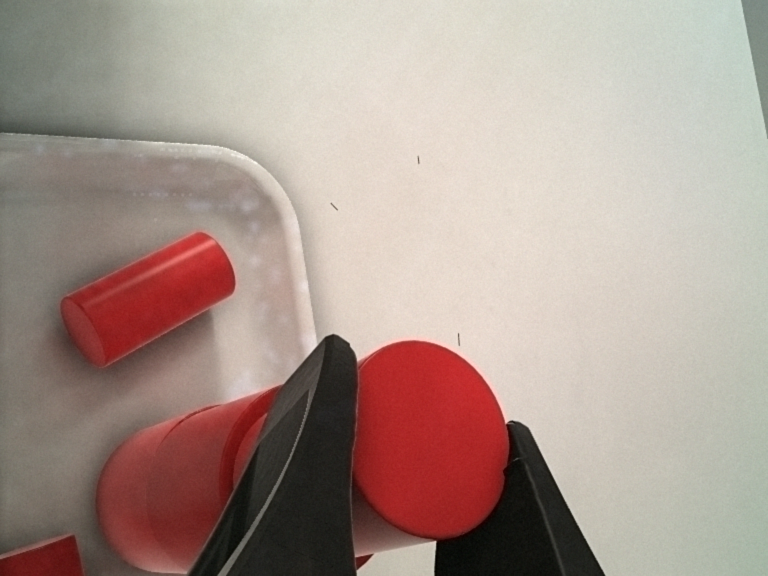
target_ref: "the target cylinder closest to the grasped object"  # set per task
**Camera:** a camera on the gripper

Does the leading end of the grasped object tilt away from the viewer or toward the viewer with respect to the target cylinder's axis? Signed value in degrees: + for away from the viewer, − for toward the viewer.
1

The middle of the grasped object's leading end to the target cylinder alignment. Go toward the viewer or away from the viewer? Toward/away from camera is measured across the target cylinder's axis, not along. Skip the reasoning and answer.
away

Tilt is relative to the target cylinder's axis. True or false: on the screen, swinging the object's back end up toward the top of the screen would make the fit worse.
True

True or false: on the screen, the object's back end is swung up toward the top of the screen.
True

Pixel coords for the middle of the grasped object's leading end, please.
(308, 481)

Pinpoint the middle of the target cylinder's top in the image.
(314, 479)

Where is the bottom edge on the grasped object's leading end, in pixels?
(321, 564)

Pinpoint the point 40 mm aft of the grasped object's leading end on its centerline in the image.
(403, 445)

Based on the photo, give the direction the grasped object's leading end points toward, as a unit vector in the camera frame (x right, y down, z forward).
[-0.50, 0.34, 0.79]

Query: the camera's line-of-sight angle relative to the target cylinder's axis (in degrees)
29°

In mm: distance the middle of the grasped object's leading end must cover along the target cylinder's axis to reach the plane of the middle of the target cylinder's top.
2.5 mm

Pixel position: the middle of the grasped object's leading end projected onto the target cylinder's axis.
(320, 479)

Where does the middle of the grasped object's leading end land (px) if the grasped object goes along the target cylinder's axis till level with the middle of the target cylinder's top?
(302, 482)

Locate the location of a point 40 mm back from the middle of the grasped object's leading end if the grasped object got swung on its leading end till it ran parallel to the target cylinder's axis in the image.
(412, 467)
